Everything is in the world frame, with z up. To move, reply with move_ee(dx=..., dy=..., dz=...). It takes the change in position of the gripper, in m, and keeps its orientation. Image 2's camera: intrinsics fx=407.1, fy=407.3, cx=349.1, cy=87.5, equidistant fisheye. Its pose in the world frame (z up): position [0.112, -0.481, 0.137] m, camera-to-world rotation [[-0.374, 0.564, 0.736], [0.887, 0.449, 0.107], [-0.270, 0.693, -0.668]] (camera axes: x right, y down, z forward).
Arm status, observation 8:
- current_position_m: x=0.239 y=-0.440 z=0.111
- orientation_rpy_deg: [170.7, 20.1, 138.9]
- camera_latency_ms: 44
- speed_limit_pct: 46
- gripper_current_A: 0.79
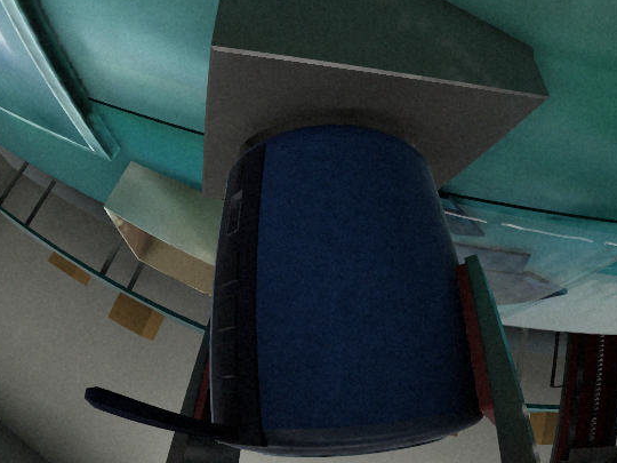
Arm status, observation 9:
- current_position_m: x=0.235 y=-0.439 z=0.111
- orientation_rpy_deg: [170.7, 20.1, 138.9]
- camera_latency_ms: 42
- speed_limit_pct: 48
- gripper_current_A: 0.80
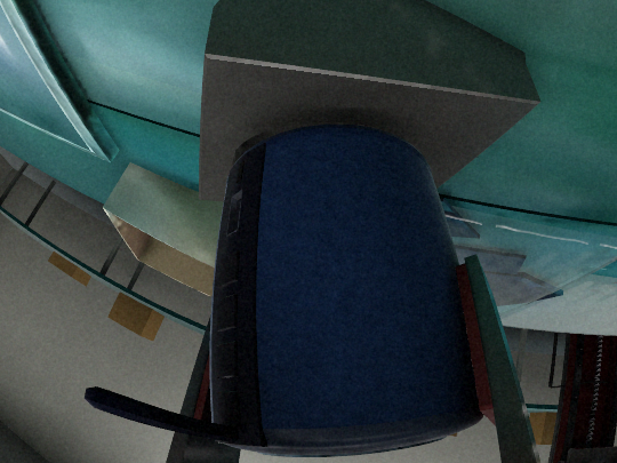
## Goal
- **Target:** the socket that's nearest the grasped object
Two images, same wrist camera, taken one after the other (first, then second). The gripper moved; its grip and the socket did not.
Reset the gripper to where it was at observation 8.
move_ee(dx=0.004, dy=-0.001, dz=0.000)
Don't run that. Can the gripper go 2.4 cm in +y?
move_ee(dx=0.000, dy=0.024, dz=0.000)
